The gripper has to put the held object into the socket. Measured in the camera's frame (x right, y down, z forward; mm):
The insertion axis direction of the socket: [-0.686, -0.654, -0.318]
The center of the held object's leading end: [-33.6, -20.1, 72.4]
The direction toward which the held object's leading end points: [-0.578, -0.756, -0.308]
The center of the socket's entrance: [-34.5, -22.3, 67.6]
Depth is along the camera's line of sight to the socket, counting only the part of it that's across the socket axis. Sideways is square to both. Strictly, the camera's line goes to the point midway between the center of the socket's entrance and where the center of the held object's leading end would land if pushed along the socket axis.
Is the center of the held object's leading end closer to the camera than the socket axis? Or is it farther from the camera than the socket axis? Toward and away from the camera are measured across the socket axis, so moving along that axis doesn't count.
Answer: Farther
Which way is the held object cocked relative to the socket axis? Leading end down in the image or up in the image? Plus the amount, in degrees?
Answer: Up, 8.5°
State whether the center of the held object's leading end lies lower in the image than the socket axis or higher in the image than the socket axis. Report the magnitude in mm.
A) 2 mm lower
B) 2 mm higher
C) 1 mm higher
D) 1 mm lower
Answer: D
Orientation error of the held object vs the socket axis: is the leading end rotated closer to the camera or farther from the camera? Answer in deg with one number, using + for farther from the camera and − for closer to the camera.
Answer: -0.5
